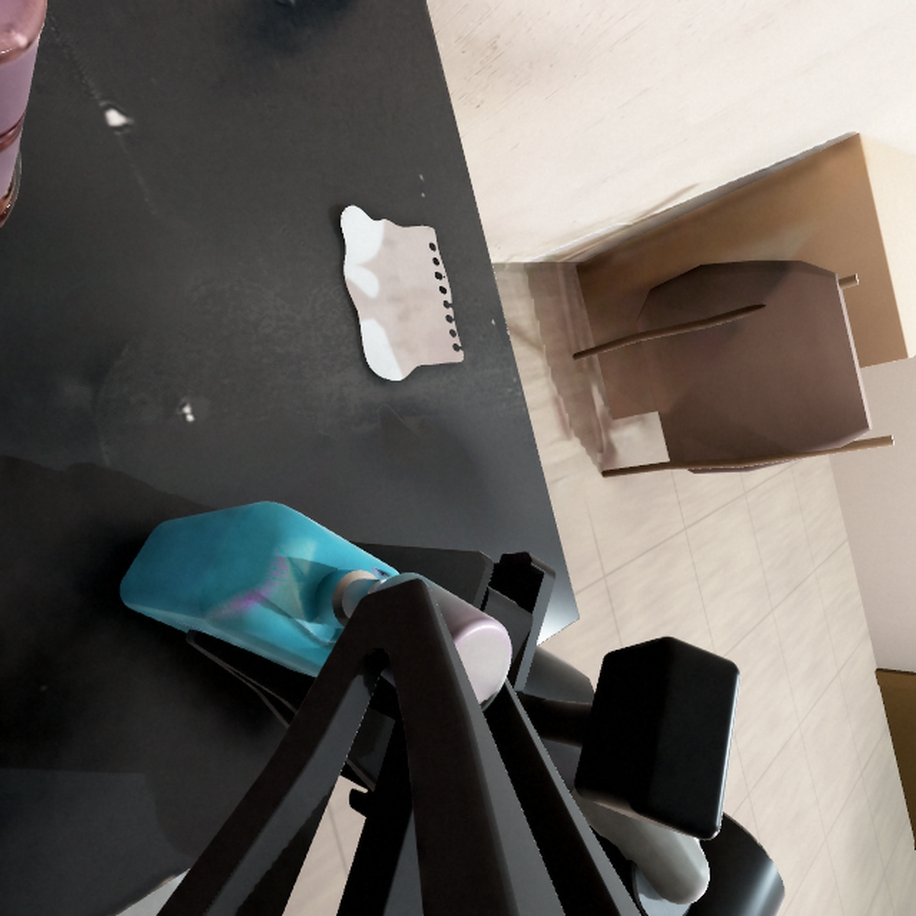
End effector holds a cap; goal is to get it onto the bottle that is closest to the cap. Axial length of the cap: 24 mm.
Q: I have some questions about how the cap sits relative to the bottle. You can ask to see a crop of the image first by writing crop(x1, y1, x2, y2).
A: crop(290, 500, 500, 710)
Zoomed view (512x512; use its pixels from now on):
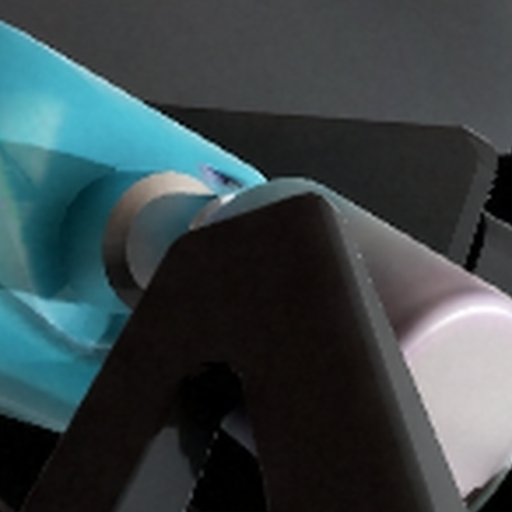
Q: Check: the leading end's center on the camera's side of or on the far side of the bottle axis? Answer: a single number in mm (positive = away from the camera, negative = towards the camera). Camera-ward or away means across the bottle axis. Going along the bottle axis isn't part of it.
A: -0.5
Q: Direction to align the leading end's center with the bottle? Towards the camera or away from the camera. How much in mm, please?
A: Away, 0.5 mm
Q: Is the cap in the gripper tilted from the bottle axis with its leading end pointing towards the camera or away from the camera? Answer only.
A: Towards
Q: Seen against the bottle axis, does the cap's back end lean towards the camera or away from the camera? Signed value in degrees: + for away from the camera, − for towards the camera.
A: 6.9
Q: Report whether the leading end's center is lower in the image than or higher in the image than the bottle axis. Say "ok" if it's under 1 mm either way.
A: Lower
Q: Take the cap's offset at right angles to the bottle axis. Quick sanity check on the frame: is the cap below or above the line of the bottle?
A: Below
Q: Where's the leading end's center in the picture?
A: (262, 293)
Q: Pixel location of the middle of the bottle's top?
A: (231, 250)
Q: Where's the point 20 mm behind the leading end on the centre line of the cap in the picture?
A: (412, 400)
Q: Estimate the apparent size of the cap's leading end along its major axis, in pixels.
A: 251 px
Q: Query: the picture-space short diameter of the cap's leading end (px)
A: 171 px
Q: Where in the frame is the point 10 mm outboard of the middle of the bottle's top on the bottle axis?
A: (295, 256)
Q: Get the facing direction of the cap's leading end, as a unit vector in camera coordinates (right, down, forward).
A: [-0.65, -0.22, 0.73]
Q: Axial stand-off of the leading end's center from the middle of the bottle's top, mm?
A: 6.6 mm
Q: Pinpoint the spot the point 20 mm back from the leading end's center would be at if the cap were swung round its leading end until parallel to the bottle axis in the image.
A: (408, 311)
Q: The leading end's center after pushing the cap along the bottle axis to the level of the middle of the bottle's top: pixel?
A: (221, 287)
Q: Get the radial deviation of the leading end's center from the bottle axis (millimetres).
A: 3.5 mm
